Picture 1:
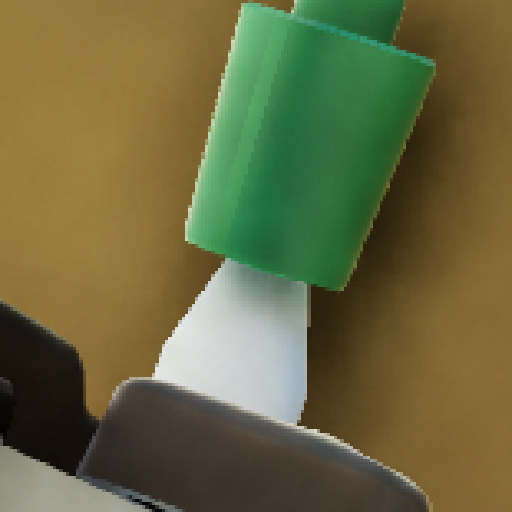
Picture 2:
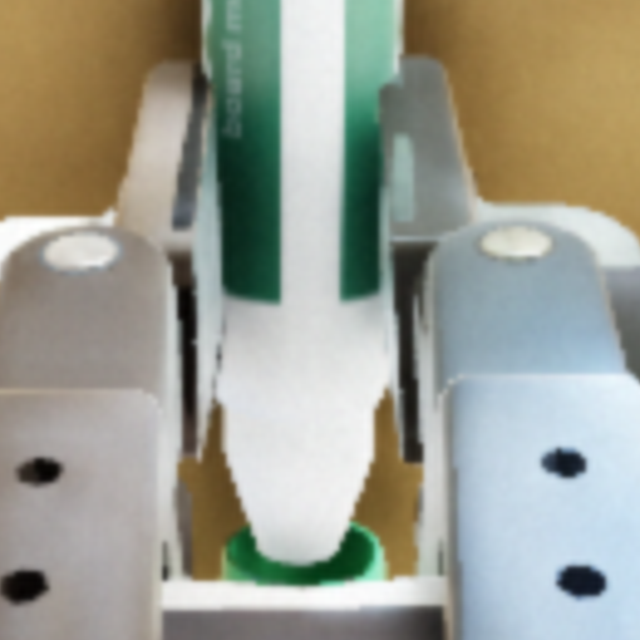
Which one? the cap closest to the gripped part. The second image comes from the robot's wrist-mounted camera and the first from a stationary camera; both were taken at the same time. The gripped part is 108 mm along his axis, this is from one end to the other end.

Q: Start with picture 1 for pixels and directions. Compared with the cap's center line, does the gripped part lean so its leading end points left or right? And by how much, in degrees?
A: left, 1°
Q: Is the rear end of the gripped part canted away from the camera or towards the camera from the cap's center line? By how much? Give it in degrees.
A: away, 1°
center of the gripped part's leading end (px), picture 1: [267, 270]
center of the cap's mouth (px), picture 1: [263, 265]
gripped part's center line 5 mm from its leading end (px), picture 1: [251, 320]
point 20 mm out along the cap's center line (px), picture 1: [196, 463]
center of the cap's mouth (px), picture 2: [303, 549]
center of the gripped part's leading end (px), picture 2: [298, 545]
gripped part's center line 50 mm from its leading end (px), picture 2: [301, 48]
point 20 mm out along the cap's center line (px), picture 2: [305, 363]
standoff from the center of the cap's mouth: 0 mm
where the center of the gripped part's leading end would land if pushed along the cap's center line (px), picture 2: [298, 548]
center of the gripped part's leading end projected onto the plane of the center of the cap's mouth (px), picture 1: [268, 266]
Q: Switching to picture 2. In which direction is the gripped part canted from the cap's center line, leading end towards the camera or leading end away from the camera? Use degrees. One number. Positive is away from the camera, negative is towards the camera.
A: -1
